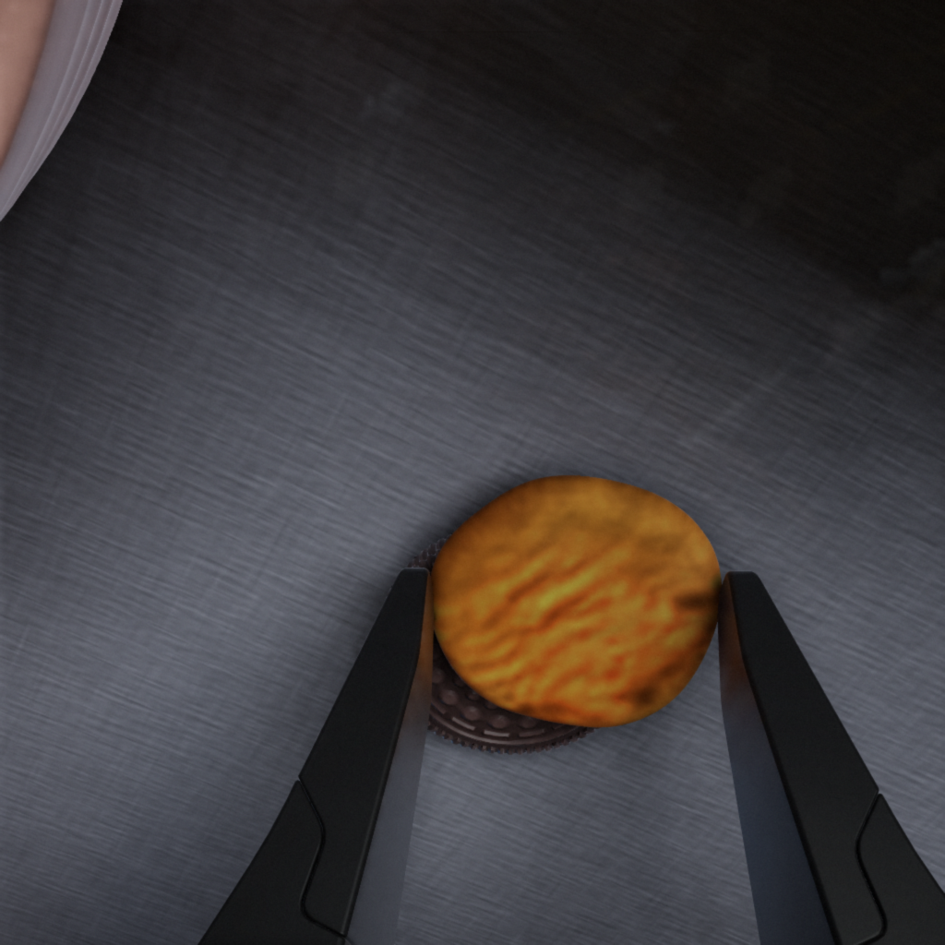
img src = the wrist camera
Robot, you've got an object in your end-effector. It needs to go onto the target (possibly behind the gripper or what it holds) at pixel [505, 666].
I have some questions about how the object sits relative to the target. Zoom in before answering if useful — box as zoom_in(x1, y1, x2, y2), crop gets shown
zoom_in(340, 260, 910, 830)
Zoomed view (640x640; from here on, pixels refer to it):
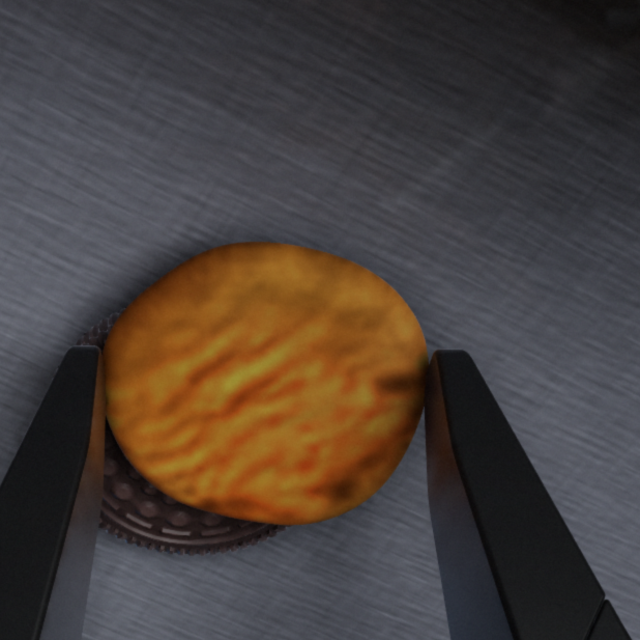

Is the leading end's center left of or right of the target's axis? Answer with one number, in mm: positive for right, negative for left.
+11

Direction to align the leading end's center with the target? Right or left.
left

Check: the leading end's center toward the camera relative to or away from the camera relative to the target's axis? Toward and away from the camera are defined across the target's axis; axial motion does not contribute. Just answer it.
toward

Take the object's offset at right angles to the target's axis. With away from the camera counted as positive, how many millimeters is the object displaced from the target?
-14 mm

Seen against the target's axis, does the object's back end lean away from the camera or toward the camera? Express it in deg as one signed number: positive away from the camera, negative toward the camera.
0

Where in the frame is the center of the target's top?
(185, 456)

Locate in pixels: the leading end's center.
(263, 378)

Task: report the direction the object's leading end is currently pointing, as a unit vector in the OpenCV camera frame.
[0.06, -0.44, 0.90]

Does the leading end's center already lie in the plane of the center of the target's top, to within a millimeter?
yes

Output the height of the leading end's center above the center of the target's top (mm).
1 mm

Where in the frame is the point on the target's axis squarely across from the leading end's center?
(185, 460)

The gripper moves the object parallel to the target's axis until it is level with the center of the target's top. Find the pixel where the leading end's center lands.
(263, 374)

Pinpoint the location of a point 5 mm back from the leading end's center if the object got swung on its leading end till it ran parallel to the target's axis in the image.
(265, 399)
